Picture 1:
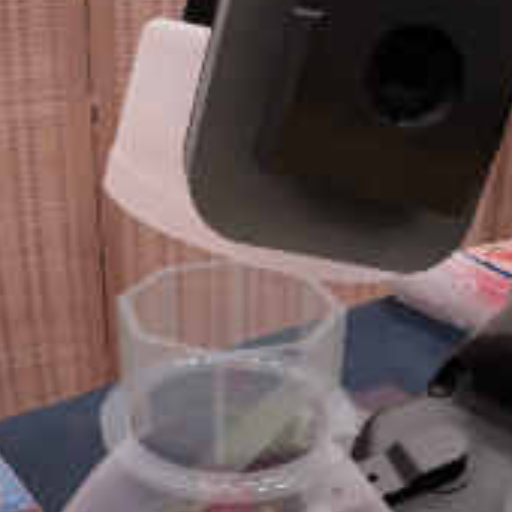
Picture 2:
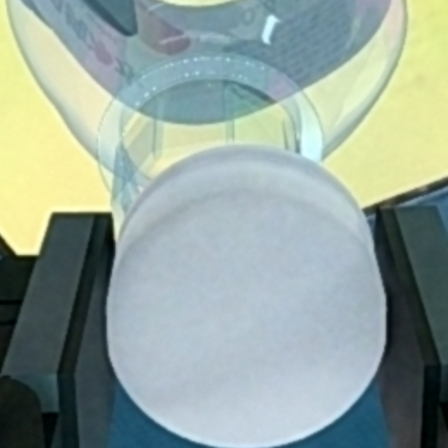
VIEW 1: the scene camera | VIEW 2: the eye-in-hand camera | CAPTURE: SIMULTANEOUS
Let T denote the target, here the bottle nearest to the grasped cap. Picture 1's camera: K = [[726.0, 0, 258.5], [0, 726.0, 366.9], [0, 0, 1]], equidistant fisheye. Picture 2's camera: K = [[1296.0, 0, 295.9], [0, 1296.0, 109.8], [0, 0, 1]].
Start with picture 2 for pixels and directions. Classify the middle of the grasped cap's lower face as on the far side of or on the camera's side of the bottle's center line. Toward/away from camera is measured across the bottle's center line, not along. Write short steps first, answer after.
Picture 2: leading end at (245,265), bottle at (212,220)
Picture 1: leading end at (256,215), bottle at (230,301)
Let g be the gap along the axis, d the offset away from picture 2's camera, and s the offset to the right in picture 2
s ≈ 4.1 mm
In picture 2 it looks 5.5 mm out along the axis: 0.62 g + 0.79 d - 0.02 s = 5.5
In picture 1 it looks 9.0 mm out along the axis: 0.91 g - 0.06 d - 0.42 s = 9.0
Solving: g = 11.6 mm, d = -2.1 mm
So: camera's side

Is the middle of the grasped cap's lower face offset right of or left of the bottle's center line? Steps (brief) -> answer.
Leading end at (245,265), bottle at (212,220)
Gap along the axis ≈ 11.6 mm
Pushed straight on, it lands at (243,207)
Its miss has a component of 31.0 px right
Scale that way ≈ 7.65 px/mm
Offset = 31.0 / 7.65 = 4.1 mm
So: right

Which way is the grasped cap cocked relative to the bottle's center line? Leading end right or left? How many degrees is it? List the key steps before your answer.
Leading end at (245,265)
10 mm back along its center line: (246,302)
If it were straight, that would be at (246,320)
The difference has a component of 0.4 px left
At about 8.61 px/mm, that's 0.4 / 8.61 = 0.0 mm
Its back end leans asin(0.0 / 10) = 0° that way
So: 0°

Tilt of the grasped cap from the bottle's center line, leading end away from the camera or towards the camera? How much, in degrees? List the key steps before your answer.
If it were straight, the grasped cap would be seen about 40° from end-on
It's seen about 26° from end-on
Its back end leans 40 - 26 = 14° towards the camera, so its leading end points away from the camera
So: away, 14°
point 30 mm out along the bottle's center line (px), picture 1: (237,33)
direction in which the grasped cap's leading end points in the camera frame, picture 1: [-0.28, 0.85, 0.44]
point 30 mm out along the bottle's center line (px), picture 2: (212,385)
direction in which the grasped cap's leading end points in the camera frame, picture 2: [-0.05, -0.32, 0.95]
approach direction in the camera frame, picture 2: [-0.05, -0.55, 0.84]
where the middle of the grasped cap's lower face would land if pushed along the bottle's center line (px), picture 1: (253,316)

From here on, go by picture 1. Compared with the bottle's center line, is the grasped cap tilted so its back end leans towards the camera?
no

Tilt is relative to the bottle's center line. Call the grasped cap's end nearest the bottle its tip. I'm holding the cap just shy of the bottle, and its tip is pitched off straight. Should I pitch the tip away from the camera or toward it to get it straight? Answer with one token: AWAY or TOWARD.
AWAY

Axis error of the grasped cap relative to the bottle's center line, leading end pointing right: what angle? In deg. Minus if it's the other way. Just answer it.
-14

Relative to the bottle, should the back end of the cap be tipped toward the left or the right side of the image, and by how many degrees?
Toward the left side, 14 degrees
